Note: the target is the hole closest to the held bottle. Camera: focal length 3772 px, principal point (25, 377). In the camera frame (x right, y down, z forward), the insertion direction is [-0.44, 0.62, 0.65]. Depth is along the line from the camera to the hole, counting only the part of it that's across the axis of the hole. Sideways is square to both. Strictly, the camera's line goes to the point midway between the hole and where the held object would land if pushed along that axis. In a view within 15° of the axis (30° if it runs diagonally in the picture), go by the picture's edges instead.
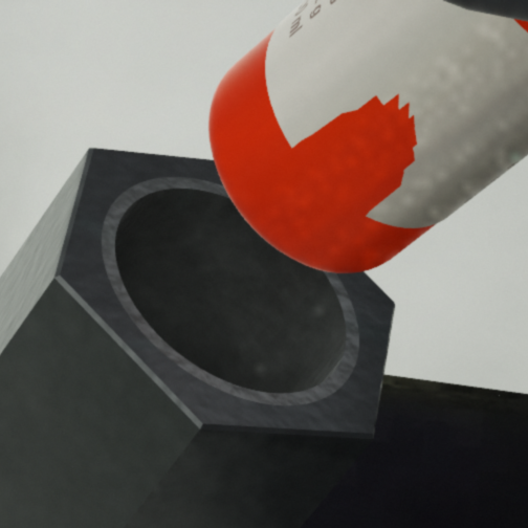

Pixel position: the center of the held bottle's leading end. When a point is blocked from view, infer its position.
(296, 174)
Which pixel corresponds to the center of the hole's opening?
(231, 289)
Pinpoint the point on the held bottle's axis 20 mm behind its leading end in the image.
(392, 95)
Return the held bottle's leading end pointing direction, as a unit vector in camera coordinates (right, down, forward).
[-0.55, 0.46, 0.70]
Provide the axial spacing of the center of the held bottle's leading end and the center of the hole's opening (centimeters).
2.72
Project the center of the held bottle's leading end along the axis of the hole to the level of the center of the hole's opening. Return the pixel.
(197, 307)
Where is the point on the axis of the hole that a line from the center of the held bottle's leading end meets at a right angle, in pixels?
(331, 157)
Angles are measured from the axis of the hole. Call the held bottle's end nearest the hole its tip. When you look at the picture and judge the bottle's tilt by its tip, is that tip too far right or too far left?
The tip is too far left.
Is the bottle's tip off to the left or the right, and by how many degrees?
The left, 10°
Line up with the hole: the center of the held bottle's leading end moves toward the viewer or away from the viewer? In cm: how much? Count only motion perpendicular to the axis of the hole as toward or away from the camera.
0.77 cm away
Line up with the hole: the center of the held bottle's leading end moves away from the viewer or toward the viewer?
Away
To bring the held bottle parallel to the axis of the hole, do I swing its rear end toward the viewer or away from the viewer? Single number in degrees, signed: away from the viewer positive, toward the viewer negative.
4
